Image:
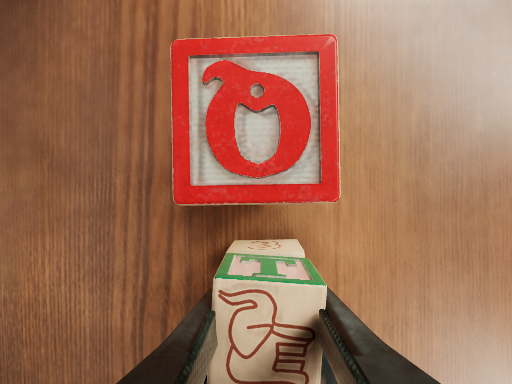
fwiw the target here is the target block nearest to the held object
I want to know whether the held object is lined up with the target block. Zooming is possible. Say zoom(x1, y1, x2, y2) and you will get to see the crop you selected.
zoom(190, 170, 350, 330)
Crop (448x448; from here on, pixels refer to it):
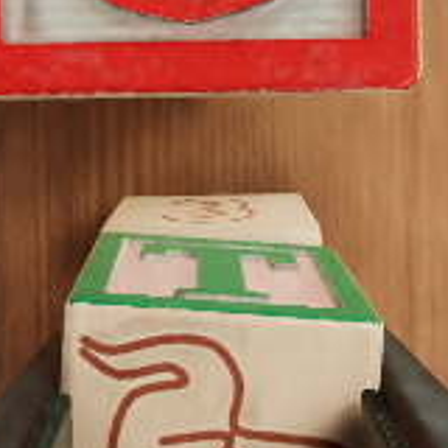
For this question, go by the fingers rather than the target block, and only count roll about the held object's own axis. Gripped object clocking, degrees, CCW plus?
-6°
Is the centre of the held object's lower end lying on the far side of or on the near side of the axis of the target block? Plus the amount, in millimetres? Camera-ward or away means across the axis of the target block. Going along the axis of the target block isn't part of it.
Near side, 0.1 mm
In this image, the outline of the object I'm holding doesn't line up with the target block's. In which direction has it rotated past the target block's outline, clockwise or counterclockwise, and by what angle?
Clockwise, 5°.
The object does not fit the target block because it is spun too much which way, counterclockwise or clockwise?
clockwise
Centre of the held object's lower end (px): [209, 355]
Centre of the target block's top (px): [212, 340]
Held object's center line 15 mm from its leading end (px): [211, 405]
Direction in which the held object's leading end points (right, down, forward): [0.01, -0.02, 1.00]
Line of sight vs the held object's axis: 20°
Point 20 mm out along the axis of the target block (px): [211, 400]
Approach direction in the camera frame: [0.04, 0.00, 1.00]
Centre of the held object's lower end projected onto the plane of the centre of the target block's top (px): [209, 339]
